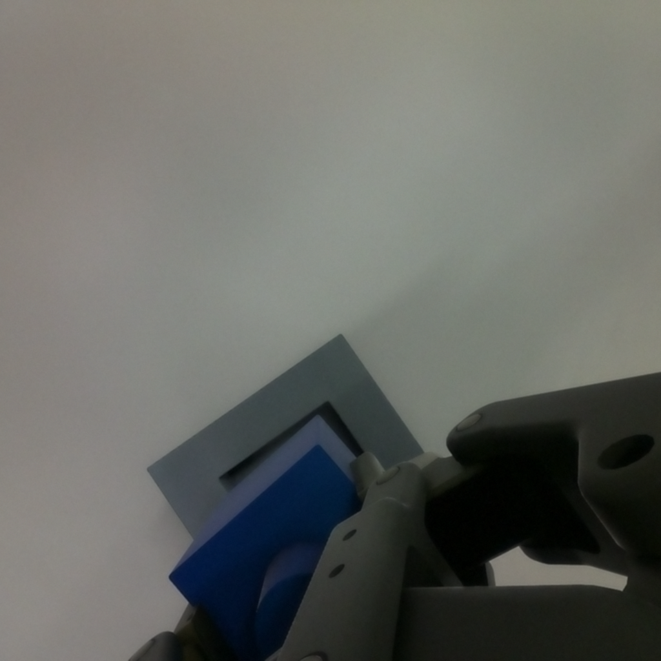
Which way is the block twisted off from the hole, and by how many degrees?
Counterclockwise, 6°

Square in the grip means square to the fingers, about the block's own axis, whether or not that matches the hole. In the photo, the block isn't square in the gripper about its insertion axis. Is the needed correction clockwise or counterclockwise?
Clockwise

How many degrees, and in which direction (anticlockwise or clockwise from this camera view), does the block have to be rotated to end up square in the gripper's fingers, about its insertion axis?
6°, clockwise
